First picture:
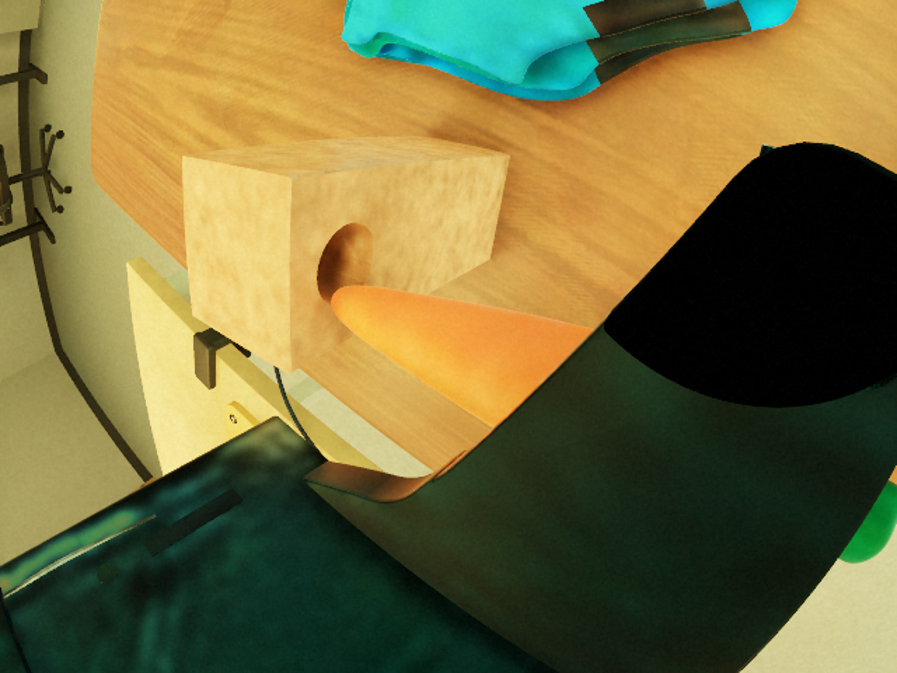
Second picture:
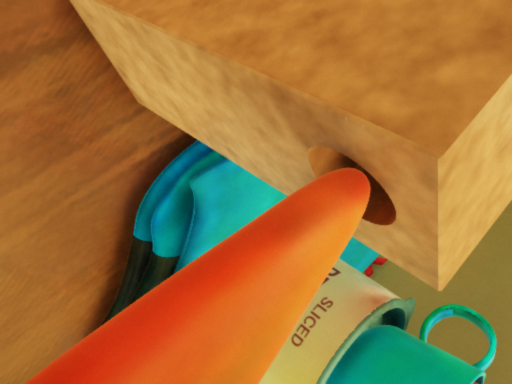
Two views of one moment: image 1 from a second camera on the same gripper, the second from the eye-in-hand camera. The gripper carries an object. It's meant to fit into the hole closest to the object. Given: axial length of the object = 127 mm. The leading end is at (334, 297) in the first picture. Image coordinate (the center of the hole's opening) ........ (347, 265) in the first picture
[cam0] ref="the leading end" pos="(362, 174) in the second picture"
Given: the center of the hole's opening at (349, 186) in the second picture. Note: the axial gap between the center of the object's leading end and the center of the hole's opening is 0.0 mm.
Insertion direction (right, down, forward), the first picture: [-0.86, -0.35, 0.36]
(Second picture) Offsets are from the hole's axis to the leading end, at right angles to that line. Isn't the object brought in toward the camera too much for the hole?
Yes
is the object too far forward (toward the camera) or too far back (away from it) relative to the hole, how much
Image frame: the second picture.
too far forward, 7 mm
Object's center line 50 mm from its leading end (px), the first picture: (556, 388)
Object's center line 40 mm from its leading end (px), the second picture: (174, 364)
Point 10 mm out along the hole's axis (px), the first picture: (384, 278)
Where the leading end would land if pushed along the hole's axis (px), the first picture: (334, 297)
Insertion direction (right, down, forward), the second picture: [0.67, -0.70, 0.25]
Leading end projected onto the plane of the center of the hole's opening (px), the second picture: (362, 174)
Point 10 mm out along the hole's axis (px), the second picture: (312, 228)
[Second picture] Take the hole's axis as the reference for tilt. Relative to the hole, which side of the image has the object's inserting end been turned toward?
Right
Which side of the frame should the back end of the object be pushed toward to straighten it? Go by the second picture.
Right
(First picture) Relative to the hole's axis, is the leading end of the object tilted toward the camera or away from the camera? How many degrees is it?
Toward, 3°
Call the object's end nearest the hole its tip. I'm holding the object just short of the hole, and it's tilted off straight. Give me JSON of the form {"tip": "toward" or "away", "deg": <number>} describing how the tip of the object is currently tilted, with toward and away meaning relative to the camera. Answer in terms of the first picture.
{"tip": "toward", "deg": 3}
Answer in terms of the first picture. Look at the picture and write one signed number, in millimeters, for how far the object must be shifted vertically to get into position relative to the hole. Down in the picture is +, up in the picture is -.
-7 mm
